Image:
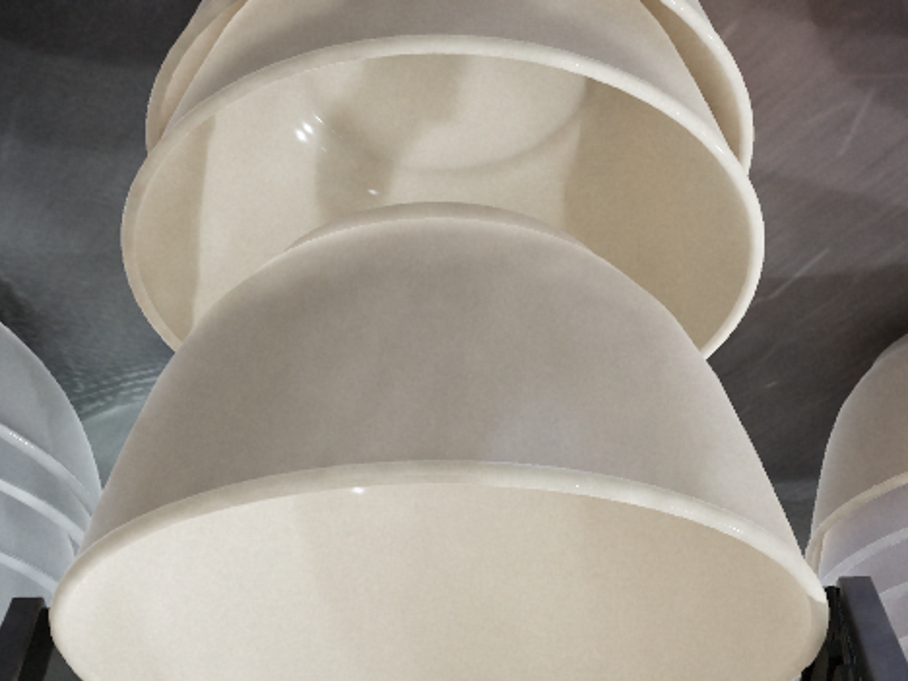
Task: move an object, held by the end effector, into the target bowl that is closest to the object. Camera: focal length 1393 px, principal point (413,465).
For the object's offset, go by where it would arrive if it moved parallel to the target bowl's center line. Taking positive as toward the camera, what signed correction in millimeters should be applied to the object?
-5.6 mm
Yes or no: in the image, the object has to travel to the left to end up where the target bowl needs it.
No
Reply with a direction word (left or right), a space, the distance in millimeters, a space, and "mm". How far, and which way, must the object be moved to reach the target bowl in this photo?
right 0.6 mm
